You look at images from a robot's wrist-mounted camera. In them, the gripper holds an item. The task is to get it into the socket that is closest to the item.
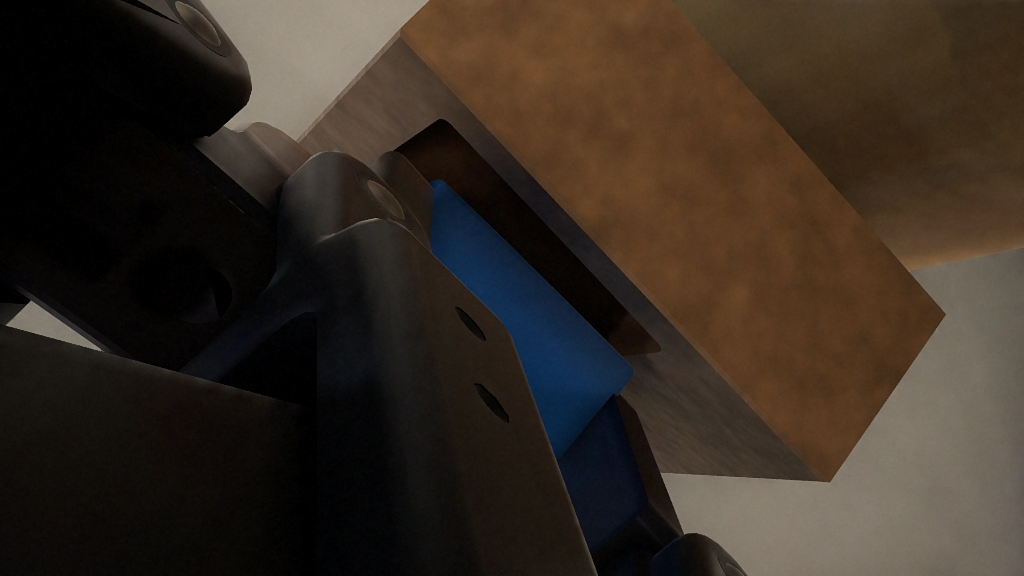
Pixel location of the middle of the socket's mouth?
(520, 249)
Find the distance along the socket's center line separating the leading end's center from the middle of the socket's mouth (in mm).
2.3 mm
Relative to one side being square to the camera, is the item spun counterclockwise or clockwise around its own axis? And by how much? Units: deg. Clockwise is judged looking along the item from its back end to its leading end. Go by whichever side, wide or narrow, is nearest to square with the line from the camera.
Clockwise, 8°
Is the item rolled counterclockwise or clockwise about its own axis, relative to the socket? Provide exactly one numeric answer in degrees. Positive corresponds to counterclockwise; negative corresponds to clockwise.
4
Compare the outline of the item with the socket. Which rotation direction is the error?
Counterclockwise
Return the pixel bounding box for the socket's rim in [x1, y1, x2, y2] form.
[385, 113, 666, 361]
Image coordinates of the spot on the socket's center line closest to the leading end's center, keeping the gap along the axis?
(508, 263)
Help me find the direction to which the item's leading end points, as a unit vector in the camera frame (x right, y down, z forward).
[0.61, -0.68, 0.41]
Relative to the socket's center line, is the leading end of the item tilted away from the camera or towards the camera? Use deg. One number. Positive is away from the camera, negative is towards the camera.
3
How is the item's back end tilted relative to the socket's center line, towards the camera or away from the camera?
Towards
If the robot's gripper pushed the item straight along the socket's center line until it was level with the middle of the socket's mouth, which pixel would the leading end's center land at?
(527, 273)
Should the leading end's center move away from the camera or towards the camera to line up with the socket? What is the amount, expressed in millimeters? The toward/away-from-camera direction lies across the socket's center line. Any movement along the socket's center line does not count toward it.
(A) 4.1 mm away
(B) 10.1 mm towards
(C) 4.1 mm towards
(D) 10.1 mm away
C
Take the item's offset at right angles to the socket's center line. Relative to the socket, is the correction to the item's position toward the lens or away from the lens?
Toward the lens
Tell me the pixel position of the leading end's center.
(516, 286)
